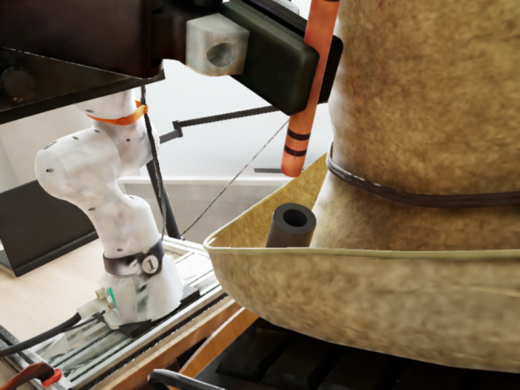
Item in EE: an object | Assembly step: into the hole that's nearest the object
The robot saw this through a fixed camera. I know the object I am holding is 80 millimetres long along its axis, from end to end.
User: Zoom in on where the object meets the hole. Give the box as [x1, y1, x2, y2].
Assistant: [210, 60, 400, 250]
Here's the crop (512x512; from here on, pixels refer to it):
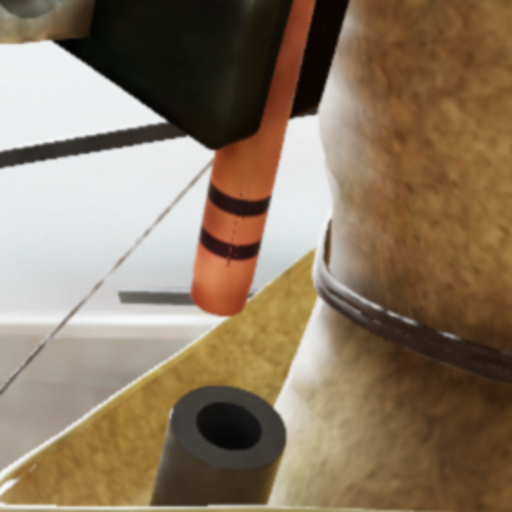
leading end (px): (217, 300)
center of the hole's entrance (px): (228, 425)
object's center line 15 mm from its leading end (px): (237, 204)
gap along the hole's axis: 17.8 mm
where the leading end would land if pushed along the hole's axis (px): (193, 399)
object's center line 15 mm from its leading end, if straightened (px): (240, 206)

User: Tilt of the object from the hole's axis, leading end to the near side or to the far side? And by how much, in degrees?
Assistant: 1.3° to the near side

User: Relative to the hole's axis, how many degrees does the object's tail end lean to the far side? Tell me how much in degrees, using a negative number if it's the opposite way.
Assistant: 1.3

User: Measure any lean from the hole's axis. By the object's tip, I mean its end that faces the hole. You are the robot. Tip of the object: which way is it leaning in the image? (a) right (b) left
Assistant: a

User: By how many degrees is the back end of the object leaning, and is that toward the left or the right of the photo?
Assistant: 1.6°, toward the left.

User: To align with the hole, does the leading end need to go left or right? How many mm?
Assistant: 5.6 mm right

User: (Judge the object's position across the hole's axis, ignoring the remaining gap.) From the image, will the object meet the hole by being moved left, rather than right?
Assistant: No

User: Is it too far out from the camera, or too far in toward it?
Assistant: Too far out from the camera, 3.4 mm.

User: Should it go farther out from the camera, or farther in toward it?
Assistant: Farther in toward the camera, 3.4 mm.
